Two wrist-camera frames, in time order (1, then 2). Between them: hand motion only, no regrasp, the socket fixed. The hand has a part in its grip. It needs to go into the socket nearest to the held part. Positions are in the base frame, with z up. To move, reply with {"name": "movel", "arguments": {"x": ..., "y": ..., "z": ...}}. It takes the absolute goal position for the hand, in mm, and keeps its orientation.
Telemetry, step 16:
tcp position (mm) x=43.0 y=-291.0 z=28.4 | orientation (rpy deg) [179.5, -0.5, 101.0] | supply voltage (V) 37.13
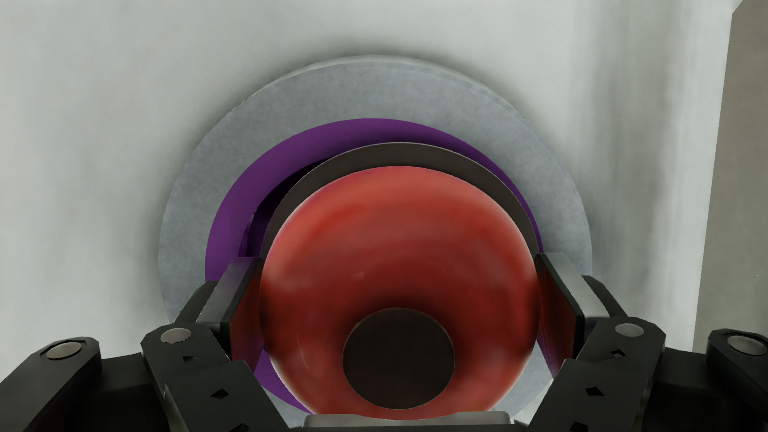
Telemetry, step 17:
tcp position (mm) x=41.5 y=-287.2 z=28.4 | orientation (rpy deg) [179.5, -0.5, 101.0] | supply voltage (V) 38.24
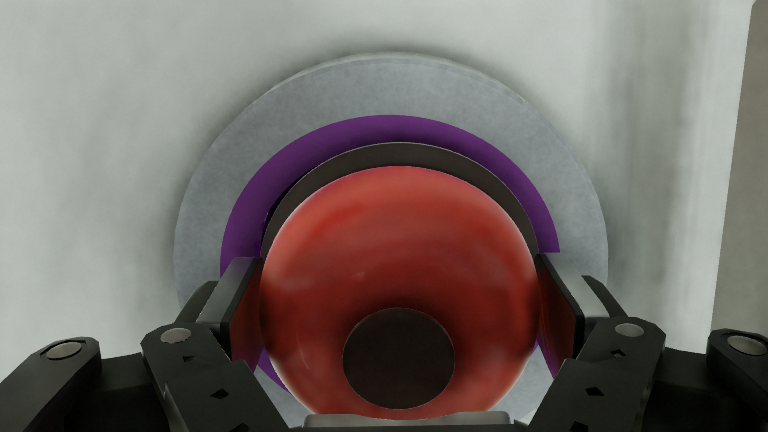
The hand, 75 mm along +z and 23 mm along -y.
{"name": "movel", "arguments": {"x": 41.5, "y": -310.2, "z": 103.4}}
